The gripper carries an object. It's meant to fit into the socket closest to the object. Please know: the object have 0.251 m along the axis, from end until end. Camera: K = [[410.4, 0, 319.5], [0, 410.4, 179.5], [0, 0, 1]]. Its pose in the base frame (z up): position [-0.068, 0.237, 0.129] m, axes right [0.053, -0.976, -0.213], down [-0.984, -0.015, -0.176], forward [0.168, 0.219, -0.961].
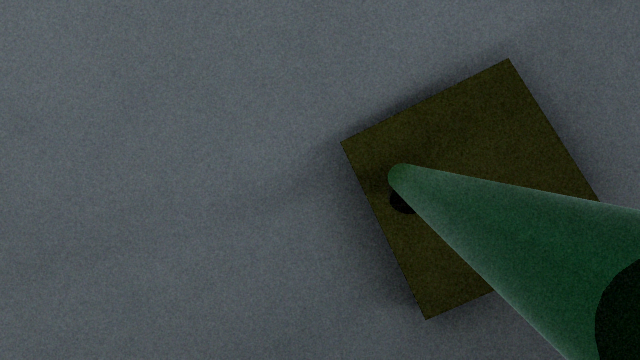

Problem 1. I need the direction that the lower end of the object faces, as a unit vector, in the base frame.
[0.23, 0.14, -0.96]
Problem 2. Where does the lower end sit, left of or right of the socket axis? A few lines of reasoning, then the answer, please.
Lower end at [401, 176], socket at [410, 191]
Gap along the axis ≈ 5.0 mm
Pushed straight in, it lands at [402, 180]
Its miss has a component of 7.4 px left
Scale that way ≈ 3.55 px/mm
Offset = 7.4 / 3.55 = 2.1 mm
Answer: Left
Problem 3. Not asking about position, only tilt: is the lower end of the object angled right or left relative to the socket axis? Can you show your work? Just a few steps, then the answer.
Lower end at [401, 176]
50 mm back along its center line: [438, 193]
If it were straight, that would be at [395, 119]
The difference has a component of 40.0 px right
At about 6.49 px/mm, that's 40.0 / 6.49 = 6.2 mm
Its top leans asin(6.2 / 50) = 7° that way, so its lower end points left
Answer: Left
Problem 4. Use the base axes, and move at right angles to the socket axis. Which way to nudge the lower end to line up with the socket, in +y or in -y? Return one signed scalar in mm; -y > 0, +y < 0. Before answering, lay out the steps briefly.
Move right ≈ 2.1 mm, along [0.05, -1.00, 0.00]
Move down in the image ≈ 3.5 mm, along [-1.00, -0.05, 0.00]
y: 2.1 × -1.0 + 3.5 × -0.05 = -2.3 mm
Answer: 2.3
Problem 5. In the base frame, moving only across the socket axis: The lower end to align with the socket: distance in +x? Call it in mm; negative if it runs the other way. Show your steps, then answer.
Move right ≈ 2.1 mm, along [0.05, -1.00, 0.00]
Move down in the image ≈ 3.5 mm, along [-1.00, -0.05, 0.00]
x: 2.1 × 0.05 + 3.5 × -1.0 = -3.4 mm
Answer: -3.4
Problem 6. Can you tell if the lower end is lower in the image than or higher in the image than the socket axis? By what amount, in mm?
Higher, 3.5 mm
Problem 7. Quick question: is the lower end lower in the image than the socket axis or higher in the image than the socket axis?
Higher
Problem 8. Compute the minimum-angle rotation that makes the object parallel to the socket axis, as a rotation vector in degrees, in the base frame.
[-8, 13, 0]
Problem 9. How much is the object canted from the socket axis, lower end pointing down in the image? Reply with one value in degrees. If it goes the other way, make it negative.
-14
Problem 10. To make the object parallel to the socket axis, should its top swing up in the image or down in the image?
Up
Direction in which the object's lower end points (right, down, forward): [0.09, -0.06, 0.99]
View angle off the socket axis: 9°
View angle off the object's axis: 7°
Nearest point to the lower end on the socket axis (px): [410, 189]
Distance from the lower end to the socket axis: 4.0 mm
